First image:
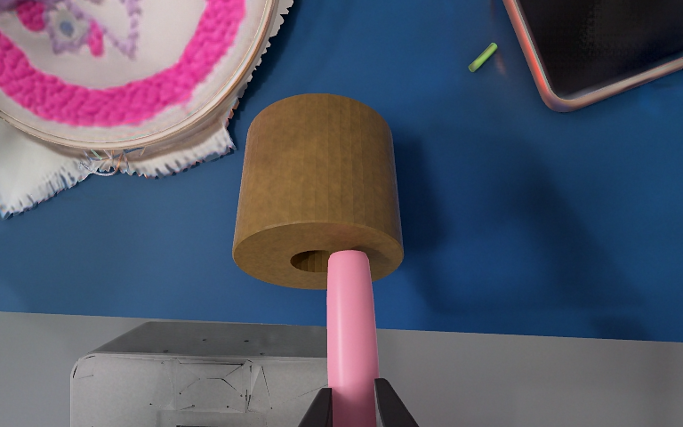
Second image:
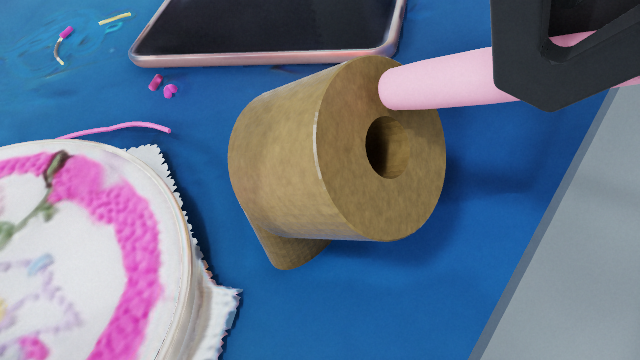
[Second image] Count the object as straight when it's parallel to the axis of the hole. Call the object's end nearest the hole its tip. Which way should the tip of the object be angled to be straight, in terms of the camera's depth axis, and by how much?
Away from the camera, 5°

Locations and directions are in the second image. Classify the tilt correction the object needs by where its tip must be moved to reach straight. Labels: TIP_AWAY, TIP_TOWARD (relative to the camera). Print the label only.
TIP_AWAY

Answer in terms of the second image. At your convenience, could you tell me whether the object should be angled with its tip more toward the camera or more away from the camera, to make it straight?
Away

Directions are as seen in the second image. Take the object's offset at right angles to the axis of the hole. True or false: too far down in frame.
False

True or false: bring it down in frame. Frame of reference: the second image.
True

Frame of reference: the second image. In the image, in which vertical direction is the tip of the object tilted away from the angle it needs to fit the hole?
Up
